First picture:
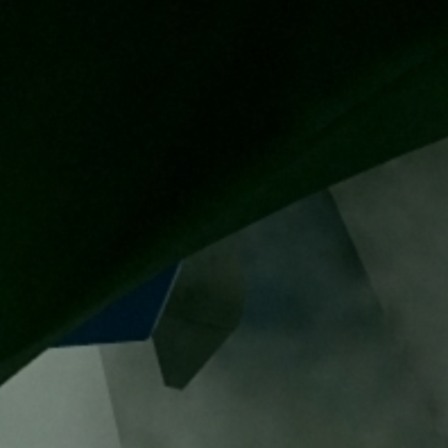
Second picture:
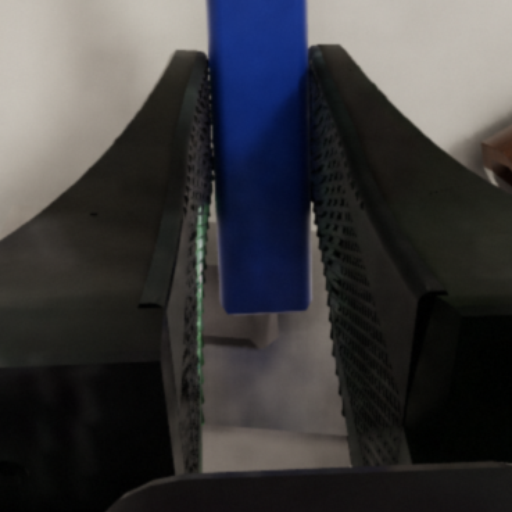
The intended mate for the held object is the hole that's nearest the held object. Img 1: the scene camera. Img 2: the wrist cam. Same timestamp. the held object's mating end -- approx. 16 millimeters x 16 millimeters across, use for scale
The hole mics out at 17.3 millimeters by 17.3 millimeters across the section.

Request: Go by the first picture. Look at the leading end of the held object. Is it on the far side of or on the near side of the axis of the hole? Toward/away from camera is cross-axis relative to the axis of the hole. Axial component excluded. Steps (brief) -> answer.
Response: The first picture: leading end at (154, 253), hole at (191, 298)
The second picture: leading end at (264, 293), hole at (230, 303)
Let g be the gap along the axis, d the offset away from the first picture's camera, and s the offset downward in the first picture
s ≈ -3.8 mm
In the first picture it looks 5.2 mm out along the axis: 0.85 g + 0.53 d + 0.01 s = 5.2
In the second picture it looks 5.9 mm across the axis (right is positive): 0.69 d - 0.72 s = 5.9
Solving: g = 3.3 mm, d = 4.6 mm
Final answer: Far side

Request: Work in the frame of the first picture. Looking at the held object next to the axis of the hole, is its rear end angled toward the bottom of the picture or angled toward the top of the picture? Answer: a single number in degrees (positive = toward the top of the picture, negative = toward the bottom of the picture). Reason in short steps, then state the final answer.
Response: Leading end at (154, 253)
10 mm back along its center line: (70, 255)
If it were straight, that would be at (74, 230)
The difference has a component of 24.7 px toward the bottom of the picture
At about 9.53 px/mm, that's 24.7 / 9.53 = 2.6 mm
Its rear end leans asin(2.6 / 10) = 15° that way, so its leading end points toward the top of the picture
Final answer: -15

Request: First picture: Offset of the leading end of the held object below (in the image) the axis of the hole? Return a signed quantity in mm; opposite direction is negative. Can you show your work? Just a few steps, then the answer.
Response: Leading end at (154, 253), hole at (191, 298)
Gap along the axis ≈ 3.3 mm
Pushed straight in, it lands at (179, 260)
Its miss has a component of 33.8 px toward the top of the picture
Scale that way ≈ 8.89 px/mm
Offset = 33.8 / 8.89 = 3.8 mm
Final answer: -3.8
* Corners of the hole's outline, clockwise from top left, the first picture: (212, 189), (254, 307), (169, 404), (139, 291)
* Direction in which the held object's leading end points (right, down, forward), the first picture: [0.84, -0.14, 0.53]
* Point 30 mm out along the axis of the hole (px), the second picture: (248, 175)
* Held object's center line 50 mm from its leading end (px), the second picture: (255, 28)
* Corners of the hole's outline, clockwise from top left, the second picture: (186, 262), (274, 270), (279, 350), (179, 341)
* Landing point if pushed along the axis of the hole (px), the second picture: (262, 306)

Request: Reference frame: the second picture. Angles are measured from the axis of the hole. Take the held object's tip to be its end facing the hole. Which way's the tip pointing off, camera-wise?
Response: Toward the camera.

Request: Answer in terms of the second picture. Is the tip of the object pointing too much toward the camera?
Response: Yes
